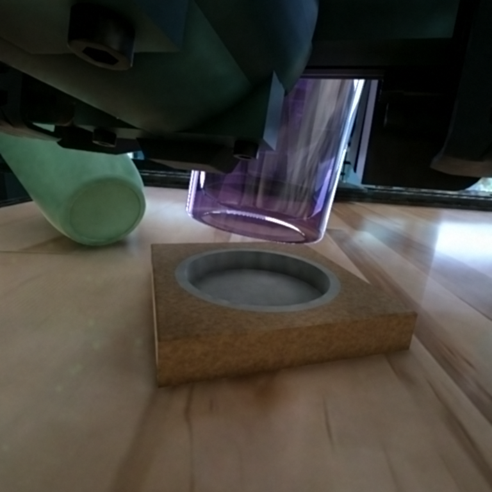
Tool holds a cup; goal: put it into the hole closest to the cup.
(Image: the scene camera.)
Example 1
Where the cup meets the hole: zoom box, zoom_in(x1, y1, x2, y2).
zoom_in(110, 100, 380, 370)
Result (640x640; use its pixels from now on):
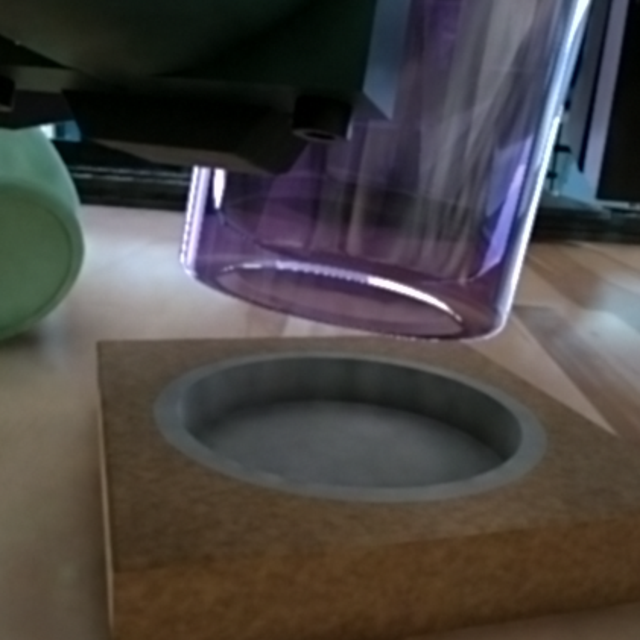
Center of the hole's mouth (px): (349, 408)
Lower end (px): (339, 304)
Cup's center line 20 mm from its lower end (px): (359, 205)
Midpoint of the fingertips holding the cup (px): (404, 94)
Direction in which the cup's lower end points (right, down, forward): [-0.20, 0.97, -0.13]
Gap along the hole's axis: 19 mm
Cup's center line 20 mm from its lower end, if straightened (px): (347, 198)
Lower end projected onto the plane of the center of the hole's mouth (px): (331, 395)
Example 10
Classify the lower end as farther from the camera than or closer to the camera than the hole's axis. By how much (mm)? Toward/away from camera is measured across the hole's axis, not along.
6 mm farther
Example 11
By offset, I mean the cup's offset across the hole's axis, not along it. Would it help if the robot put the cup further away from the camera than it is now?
No
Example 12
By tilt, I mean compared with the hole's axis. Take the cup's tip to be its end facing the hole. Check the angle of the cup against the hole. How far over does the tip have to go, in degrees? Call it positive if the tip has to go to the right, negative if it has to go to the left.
+7°
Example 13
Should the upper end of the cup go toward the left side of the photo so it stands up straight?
Yes
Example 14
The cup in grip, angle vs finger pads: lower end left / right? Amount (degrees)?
1 deg right
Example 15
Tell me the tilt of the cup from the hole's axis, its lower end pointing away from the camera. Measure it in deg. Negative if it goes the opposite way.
-24
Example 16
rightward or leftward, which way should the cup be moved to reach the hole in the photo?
rightward
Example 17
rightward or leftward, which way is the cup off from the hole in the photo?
leftward
